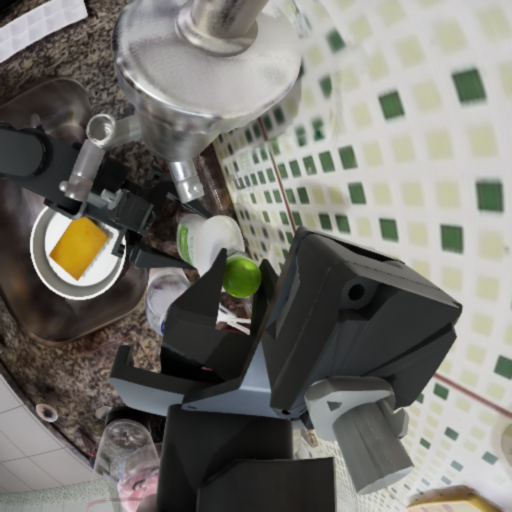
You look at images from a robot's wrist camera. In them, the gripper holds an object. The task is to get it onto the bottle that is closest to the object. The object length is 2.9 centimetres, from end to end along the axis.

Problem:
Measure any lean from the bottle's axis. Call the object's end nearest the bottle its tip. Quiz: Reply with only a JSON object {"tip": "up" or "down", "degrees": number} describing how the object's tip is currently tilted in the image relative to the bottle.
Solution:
{"tip": "down", "degrees": 6}

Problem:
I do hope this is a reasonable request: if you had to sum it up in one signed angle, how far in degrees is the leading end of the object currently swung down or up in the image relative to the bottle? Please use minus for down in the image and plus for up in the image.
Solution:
-6°

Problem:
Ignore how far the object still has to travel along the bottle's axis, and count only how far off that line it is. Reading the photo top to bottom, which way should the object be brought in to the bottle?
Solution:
Toward the top

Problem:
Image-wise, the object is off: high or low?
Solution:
Low

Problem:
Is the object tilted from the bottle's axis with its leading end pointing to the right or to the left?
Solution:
right
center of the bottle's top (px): (238, 264)
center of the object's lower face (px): (237, 273)
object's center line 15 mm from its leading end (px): (240, 276)
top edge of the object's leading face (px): (236, 254)
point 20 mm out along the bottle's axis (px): (248, 269)
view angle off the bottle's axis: 22°
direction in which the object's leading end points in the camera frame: [-0.19, -0.07, 0.98]
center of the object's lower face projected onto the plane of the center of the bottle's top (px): (232, 269)
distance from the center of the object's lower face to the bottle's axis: 7 mm
